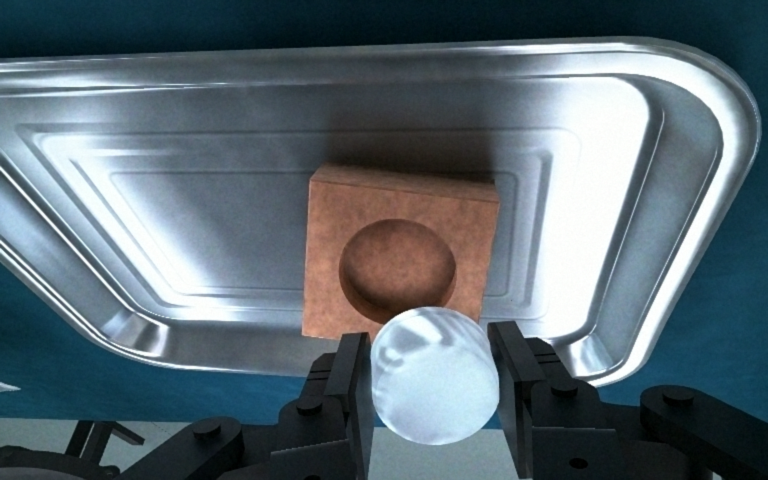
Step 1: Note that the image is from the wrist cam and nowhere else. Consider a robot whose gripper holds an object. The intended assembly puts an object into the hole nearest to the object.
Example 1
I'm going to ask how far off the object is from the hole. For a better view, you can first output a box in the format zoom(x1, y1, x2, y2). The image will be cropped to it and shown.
zoom(250, 140, 570, 460)
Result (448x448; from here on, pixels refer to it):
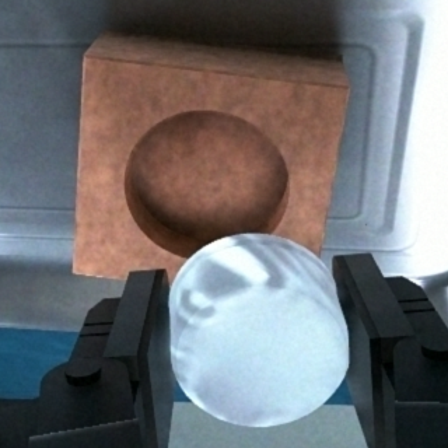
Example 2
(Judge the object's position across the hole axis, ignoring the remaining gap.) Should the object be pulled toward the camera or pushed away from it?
pulled
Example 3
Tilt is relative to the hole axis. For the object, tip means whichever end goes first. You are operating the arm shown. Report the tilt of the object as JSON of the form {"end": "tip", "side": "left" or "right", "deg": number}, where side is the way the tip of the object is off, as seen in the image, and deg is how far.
{"end": "tip", "side": "left", "deg": 4}
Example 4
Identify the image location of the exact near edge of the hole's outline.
[212, 109]
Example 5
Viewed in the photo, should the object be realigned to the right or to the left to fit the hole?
Left
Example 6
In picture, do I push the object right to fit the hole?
No
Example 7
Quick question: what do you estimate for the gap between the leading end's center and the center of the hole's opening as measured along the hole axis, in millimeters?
29.9 mm
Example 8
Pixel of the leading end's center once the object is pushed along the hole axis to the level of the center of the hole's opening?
[255, 232]
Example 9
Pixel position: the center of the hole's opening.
[206, 188]
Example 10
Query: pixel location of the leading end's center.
[253, 305]
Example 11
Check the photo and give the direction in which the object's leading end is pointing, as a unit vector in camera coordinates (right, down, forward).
[0.02, -0.38, 0.92]
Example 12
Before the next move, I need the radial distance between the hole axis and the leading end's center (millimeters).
15.3 mm
